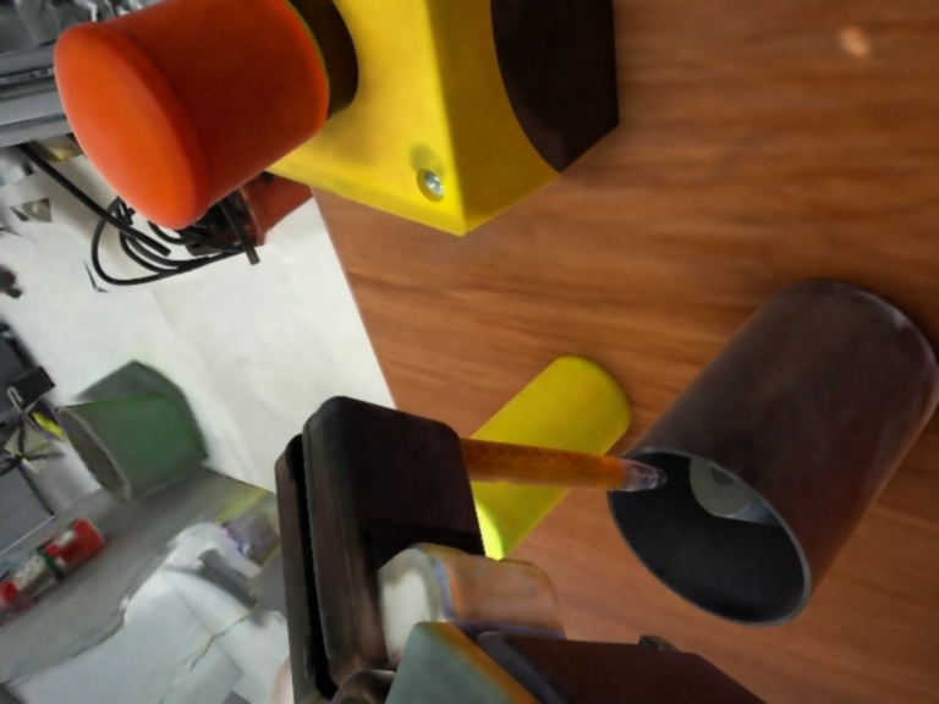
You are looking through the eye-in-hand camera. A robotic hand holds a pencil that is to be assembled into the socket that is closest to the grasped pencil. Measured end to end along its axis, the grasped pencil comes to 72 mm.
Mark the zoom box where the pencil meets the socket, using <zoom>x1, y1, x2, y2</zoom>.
<zoom>480, 320, 800, 640</zoom>
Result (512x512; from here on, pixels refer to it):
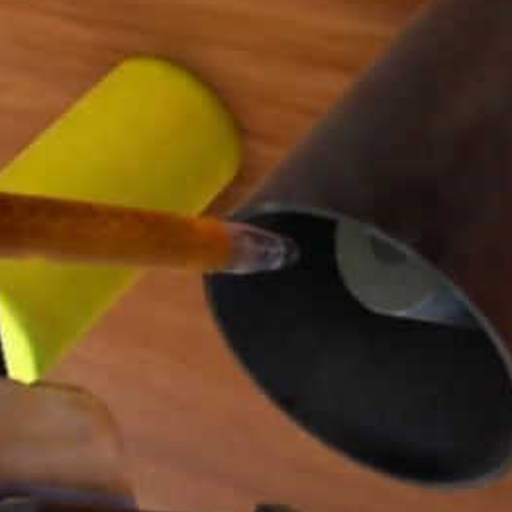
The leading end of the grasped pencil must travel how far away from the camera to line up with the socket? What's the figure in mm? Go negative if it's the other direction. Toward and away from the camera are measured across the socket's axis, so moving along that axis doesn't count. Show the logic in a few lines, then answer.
Leading end at (287, 252), socket at (391, 238)
Gap along the axis ≈ 22.2 mm
Pushed straight in, it lands at (417, 276)
Its miss has a component of 32.0 px nearer to the camera
Scale that way ≈ 6.48 px/mm
Offset = 32.0 / 6.48 = 4.9 mm
=> 4.9
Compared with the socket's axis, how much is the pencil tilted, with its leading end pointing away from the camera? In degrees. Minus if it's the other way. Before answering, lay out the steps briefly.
Leading end at (287, 252)
30 mm back along its center line: (95, 234)
If it were straight, that would be at (78, 215)
The difference has a component of 18.4 px nearer to the camera
At about 6.07 px/mm, that's 18.4 / 6.07 = 3.0 mm
Its rear end leans asin(3.0 / 30) = 6° that way, so its leading end points further from the camera
=> 6
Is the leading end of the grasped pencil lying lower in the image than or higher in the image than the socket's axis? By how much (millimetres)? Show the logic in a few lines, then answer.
Leading end at (287, 252), socket at (391, 238)
Gap along the axis ≈ 22.2 mm
Pushed straight in, it lands at (417, 276)
Its miss has a component of 33.0 px toward the bottom of the picture
Scale that way ≈ 8.18 px/mm
Offset = 33.0 / 8.18 = 4.0 mm
=> 4.0 mm lower
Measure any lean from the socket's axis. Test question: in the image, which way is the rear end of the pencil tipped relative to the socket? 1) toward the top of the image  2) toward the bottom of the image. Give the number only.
2
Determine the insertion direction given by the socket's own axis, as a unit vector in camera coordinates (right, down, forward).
[0.82, 0.20, 0.54]
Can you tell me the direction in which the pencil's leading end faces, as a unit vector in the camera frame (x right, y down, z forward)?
[0.77, 0.15, 0.62]
